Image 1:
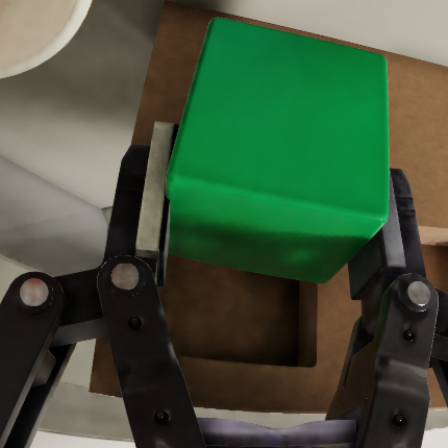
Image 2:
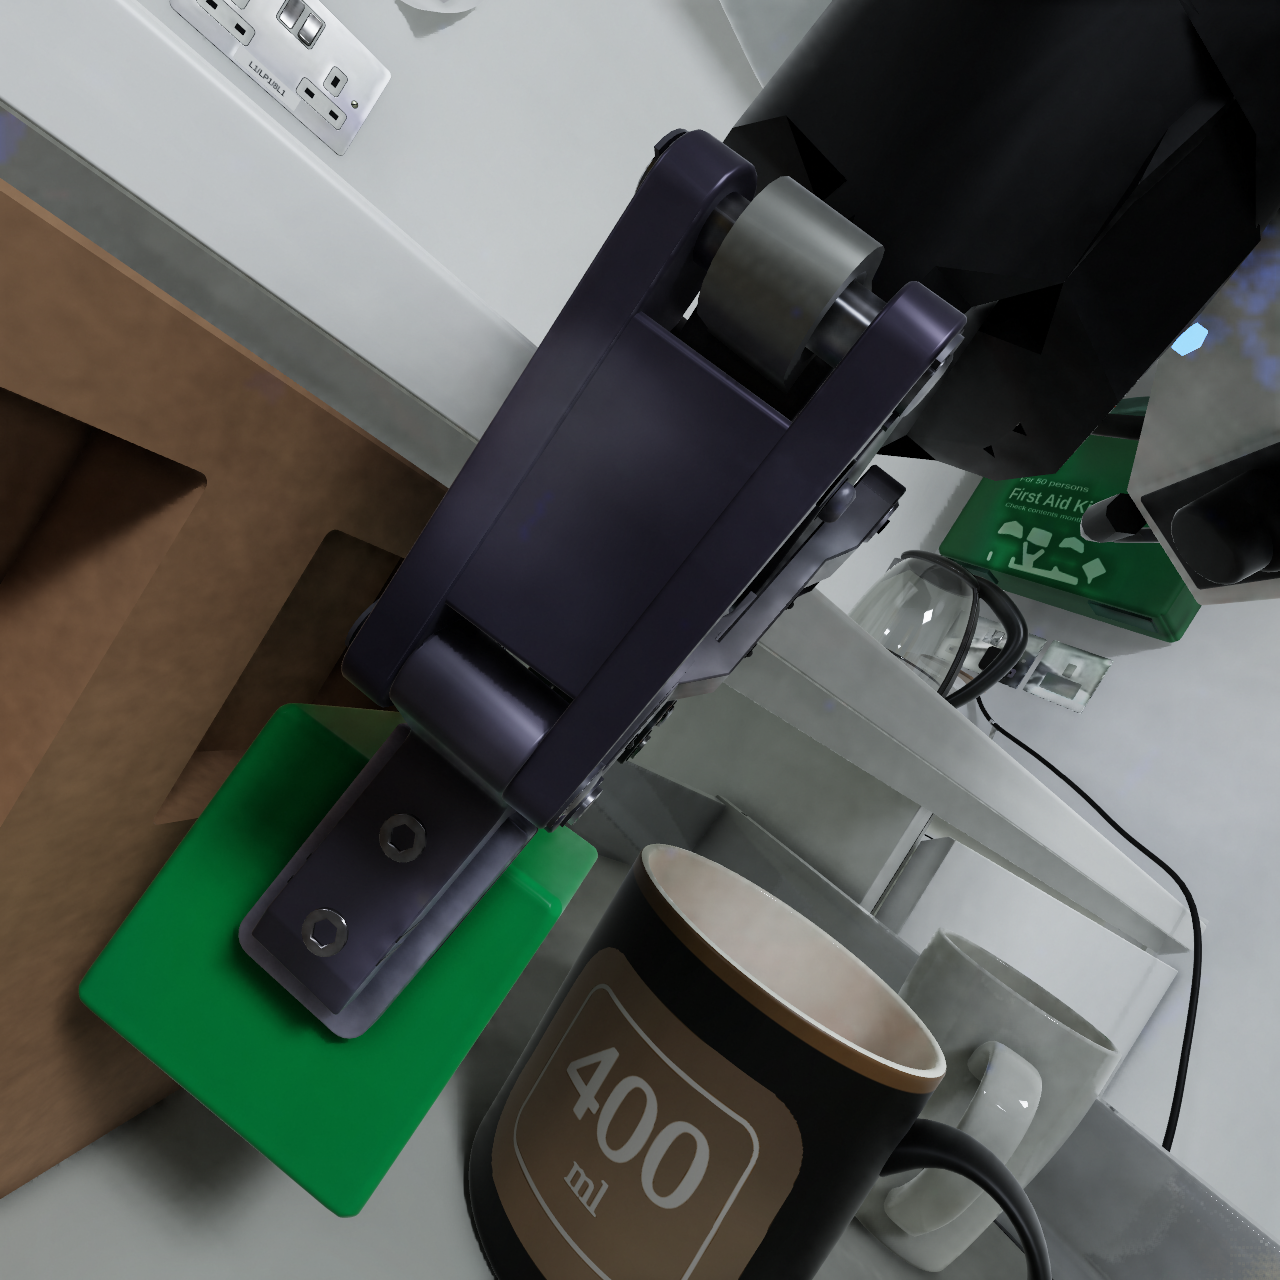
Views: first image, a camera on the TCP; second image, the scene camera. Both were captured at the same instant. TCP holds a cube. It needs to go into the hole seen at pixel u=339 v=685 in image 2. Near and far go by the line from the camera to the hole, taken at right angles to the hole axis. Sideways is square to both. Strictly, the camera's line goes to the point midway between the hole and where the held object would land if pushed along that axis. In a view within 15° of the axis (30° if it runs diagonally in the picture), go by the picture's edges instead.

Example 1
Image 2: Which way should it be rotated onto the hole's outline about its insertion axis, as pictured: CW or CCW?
CCW
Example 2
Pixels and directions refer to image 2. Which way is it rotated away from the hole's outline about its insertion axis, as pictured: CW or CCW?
CW
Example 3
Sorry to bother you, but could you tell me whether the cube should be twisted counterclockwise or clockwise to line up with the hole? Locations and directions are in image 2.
Counterclockwise
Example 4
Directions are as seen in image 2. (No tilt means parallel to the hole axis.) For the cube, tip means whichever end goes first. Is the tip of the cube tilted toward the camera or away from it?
toward
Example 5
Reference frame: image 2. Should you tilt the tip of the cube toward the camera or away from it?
away
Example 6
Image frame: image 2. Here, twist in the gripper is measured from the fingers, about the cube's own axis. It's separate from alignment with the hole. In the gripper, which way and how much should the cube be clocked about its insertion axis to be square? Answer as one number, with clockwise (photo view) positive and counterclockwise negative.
-7°
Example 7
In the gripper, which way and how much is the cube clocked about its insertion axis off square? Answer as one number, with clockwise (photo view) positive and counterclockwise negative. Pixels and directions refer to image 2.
7°
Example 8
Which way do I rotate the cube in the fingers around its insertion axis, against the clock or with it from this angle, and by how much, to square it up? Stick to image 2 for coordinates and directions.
Against the clock, 7°
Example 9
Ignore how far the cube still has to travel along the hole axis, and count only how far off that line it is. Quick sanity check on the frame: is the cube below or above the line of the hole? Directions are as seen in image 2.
Below
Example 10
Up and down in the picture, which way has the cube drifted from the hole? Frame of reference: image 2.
Down
